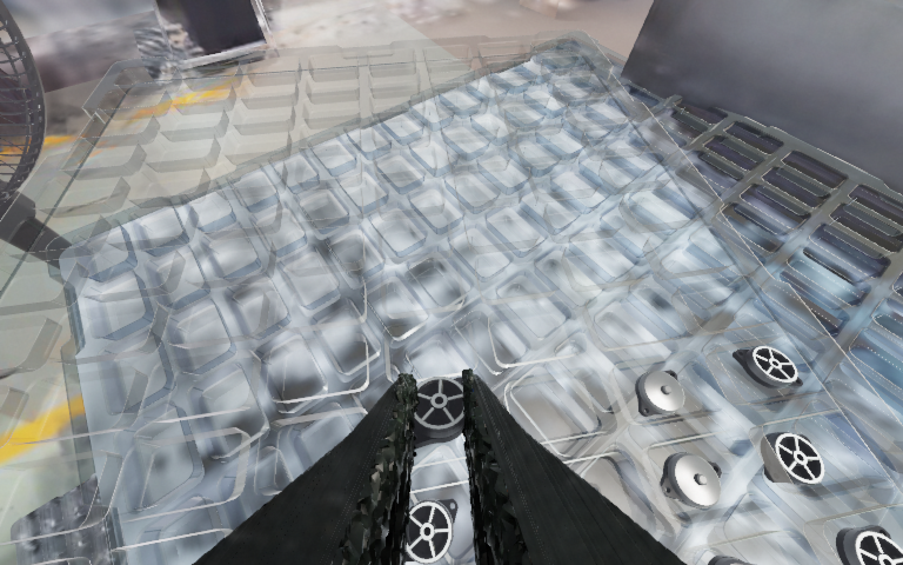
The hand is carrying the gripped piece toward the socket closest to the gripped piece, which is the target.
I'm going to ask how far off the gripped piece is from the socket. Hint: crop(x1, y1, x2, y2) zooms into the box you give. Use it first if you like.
crop(330, 290, 560, 520)
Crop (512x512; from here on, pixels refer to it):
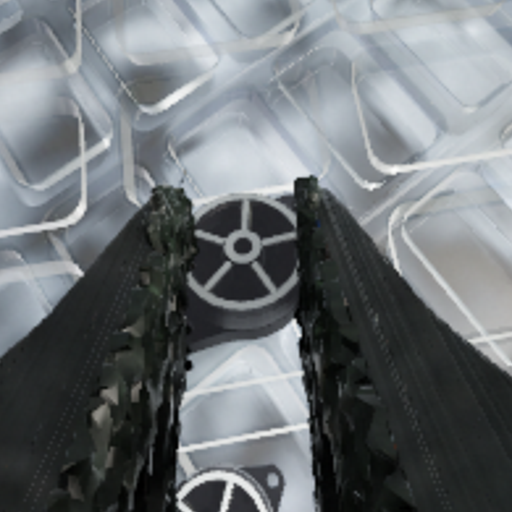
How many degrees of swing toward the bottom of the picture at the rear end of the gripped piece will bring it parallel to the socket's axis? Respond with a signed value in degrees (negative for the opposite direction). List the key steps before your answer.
Leading end at [244, 272]
10 mm back along its center line: [242, 231]
If it were straight, that would be at [242, 260]
The difference has a component of 30.1 px toward the top of the picture
At about 8.03 px/mm, that's 30.1 / 8.03 = 3.7 mm
Its rear end leans asin(3.7 / 10) = 22° that way, so its leading end points toward the bottom of the picture
Final answer: +22
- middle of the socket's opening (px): [246, 302]
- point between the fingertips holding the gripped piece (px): [242, 223]
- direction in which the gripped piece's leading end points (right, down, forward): [0.01, 0.79, 0.61]
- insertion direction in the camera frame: [-0.01, 0.51, 0.86]
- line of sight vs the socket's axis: 7 degrees
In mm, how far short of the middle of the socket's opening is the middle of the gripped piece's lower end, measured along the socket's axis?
Can't tell exactly from nearly end-on: about 23 to 38 mm. A side view would settle it.
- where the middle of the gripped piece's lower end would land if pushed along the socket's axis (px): [248, 302]
